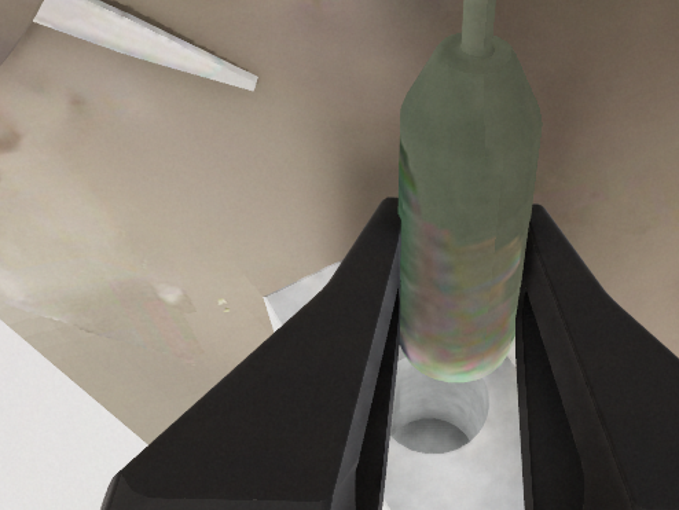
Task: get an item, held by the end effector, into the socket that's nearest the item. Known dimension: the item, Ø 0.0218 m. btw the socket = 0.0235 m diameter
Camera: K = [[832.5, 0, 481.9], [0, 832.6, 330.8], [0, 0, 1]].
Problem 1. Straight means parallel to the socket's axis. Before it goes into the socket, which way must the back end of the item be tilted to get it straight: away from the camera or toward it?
The back end must be tilted 13° toward the camera.

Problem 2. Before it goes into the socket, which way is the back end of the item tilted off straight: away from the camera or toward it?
The back end is tilted 13° away from the camera.

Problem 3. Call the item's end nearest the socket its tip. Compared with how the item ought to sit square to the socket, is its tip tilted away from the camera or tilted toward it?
Toward it

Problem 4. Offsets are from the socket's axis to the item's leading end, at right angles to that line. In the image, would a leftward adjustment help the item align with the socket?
Yes

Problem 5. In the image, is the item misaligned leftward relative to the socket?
No

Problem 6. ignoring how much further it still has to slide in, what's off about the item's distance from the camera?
it's too far

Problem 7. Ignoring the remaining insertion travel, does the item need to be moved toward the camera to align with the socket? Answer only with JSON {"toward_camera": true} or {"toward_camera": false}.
{"toward_camera": true}
